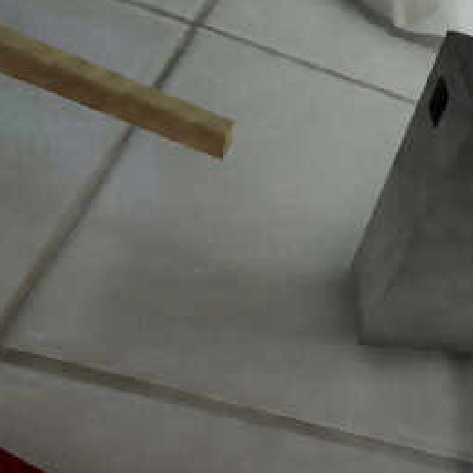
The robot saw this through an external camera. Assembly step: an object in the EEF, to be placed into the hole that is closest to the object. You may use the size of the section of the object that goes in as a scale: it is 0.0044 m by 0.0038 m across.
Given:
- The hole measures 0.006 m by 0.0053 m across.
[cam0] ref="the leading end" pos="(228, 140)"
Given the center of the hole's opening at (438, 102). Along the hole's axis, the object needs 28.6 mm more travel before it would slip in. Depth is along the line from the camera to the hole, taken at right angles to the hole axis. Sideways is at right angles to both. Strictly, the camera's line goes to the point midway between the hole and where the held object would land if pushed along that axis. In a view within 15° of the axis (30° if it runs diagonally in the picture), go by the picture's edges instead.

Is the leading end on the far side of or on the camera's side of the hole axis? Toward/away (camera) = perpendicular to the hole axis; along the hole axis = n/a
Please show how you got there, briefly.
Leading end at (228, 140), hole at (438, 102)
Gap along the axis ≈ 28.6 mm
Pushed straight in, it lands at (437, 176)
Its miss has a component of 14.1 px towards the camera
Scale that way ≈ 2.63 px/mm
Offset = 14.1 / 2.63 = 5.4 mm
Answer: camera's side

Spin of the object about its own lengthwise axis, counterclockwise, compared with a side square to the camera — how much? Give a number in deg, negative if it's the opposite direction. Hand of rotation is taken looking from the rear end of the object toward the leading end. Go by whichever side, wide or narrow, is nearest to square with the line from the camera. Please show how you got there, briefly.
Across its leading end, its midline runs from (225, 154) to (231, 126)
Square to the camera, that would run from (223, 155) to (233, 125)
So it's rolled about 28° clockwise
Answer: -28

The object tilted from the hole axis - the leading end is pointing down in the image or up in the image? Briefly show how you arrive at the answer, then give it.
Leading end at (228, 140)
20 mm back along its center line: (63, 74)
If it were straight, that would be at (48, 109)
The difference has a component of 37.3 px up in the image
At about 9.31 px/mm, that's 37.3 / 9.31 = 4.0 mm
Its rear end leans asin(4.0 / 20) = 12° that way, so its leading end points down in the image
Answer: down

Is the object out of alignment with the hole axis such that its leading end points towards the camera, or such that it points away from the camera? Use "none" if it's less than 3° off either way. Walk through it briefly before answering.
If it were straight, the object would be seen about 88° from end-on
It's seen about 99° from end-on
Its rear end leans 99 - 88 = 11° away from the camera, so its leading end points towards the camera
Answer: towards
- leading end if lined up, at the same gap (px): (233, 57)
